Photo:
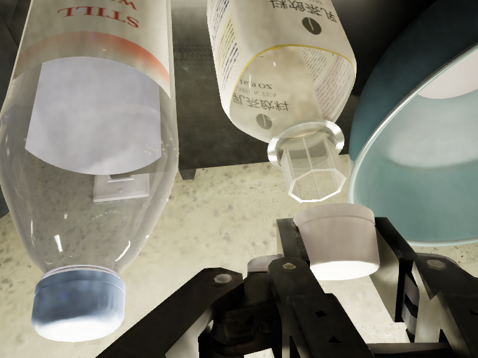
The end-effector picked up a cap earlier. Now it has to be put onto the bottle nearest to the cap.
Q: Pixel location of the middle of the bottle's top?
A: [316, 186]

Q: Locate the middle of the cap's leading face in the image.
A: [332, 218]

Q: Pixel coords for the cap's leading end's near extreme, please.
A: [327, 203]

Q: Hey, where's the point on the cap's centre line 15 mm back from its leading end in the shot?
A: [337, 257]

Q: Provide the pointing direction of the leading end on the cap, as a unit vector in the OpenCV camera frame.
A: [-0.01, -0.89, 0.45]

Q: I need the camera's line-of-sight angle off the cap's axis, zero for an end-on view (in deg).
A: 69°

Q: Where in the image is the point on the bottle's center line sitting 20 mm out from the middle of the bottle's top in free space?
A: [329, 229]

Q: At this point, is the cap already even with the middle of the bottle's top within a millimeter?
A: No

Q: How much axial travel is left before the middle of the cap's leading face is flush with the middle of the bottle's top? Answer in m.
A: 0.0179 m

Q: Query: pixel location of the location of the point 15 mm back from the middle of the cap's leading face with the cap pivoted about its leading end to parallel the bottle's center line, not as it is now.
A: [343, 255]

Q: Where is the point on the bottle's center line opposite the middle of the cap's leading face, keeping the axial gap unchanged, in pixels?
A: [328, 224]

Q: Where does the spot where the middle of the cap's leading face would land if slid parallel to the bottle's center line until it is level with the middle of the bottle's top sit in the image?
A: [321, 179]

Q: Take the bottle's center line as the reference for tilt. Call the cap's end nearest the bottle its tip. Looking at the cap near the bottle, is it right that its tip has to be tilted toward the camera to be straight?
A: No

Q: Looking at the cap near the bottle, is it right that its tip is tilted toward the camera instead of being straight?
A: Yes

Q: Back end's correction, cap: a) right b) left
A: a

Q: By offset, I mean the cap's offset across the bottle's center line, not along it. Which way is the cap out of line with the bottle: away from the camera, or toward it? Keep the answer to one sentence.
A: It is out of line toward the camera.

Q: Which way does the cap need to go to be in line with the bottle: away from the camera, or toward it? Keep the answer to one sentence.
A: It needs to go away from the camera.
